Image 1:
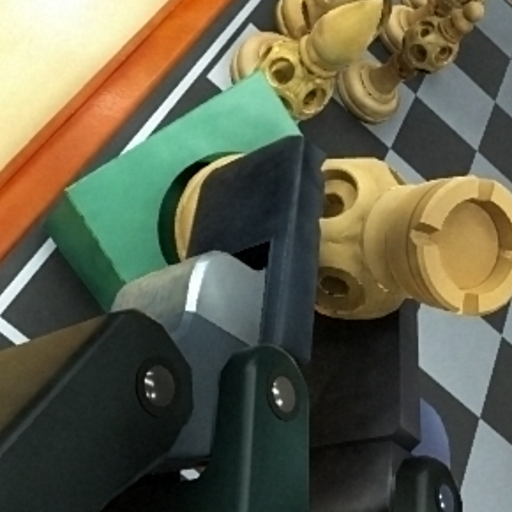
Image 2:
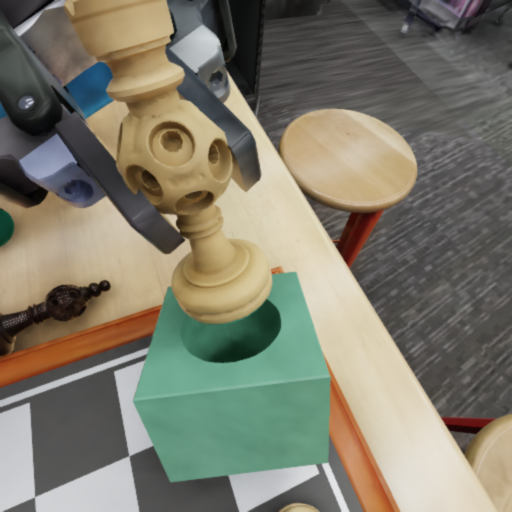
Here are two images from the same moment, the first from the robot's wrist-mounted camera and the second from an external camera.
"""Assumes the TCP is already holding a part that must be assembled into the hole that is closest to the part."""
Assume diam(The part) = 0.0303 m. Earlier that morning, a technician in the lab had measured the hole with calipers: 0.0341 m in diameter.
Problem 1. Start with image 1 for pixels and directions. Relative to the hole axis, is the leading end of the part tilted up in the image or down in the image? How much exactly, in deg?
up, 0.1 degrees
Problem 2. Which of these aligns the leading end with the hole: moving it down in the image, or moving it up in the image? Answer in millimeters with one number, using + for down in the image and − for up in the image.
0
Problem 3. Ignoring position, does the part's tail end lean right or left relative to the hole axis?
right
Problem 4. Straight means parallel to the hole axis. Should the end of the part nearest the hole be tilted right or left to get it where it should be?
right
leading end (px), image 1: [240, 226]
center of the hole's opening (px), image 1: [232, 226]
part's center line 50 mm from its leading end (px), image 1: [368, 233]
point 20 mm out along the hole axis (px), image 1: [250, 228]
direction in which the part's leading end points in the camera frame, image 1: [-0.38, 0.05, 0.92]
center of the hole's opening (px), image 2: [231, 323]
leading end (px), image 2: [226, 288]
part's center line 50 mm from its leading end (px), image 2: [168, 133]
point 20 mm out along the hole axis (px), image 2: [222, 274]
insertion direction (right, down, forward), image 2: [0.10, 0.86, 0.50]
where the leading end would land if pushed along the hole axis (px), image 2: [232, 321]
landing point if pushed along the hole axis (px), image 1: [228, 225]
